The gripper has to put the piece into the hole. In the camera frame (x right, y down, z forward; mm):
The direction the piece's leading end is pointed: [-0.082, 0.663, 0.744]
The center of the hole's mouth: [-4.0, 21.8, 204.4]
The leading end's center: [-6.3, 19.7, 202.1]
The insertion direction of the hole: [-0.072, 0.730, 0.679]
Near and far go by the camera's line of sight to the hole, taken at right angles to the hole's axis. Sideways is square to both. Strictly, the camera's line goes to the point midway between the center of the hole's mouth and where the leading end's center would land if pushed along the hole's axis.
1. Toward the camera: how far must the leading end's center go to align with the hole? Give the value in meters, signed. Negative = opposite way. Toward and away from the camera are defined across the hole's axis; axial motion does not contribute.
-0.0004
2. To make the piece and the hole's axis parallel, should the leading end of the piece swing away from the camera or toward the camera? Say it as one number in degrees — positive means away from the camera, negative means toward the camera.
-5
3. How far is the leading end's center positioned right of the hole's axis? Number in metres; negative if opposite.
-0.0026
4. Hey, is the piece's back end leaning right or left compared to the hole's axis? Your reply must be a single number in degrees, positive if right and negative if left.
1
